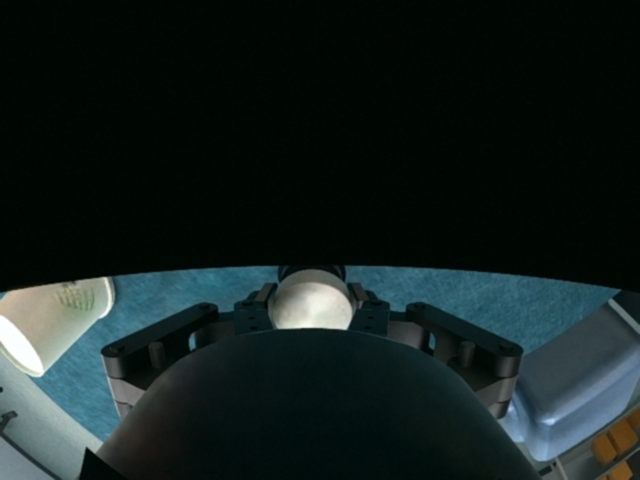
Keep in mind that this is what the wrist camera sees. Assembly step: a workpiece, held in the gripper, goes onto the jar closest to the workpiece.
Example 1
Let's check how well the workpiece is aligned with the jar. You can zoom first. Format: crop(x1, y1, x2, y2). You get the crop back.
crop(250, 230, 380, 360)
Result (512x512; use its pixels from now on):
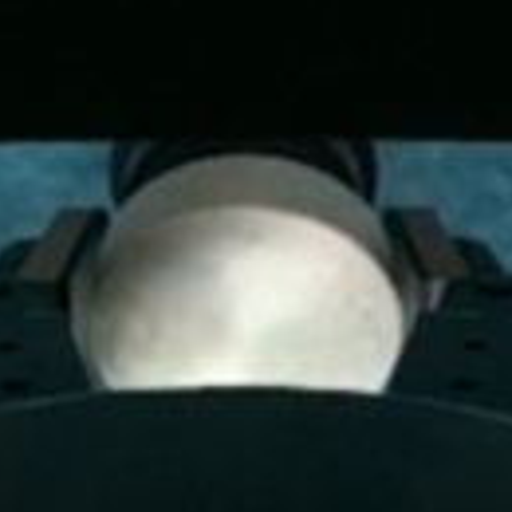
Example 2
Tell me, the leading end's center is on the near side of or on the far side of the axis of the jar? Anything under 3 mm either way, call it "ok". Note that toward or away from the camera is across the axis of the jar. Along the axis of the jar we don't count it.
ok
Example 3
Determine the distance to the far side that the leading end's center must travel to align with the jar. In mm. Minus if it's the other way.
-2
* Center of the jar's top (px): (241, 230)
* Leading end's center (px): (245, 279)
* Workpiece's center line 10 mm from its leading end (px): (245, 326)
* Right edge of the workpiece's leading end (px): (394, 280)
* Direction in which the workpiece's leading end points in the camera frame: [-0.02, -0.44, 0.90]
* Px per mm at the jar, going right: 7.2
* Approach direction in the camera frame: [-0.01, -0.42, 0.91]
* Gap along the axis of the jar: 9 mm
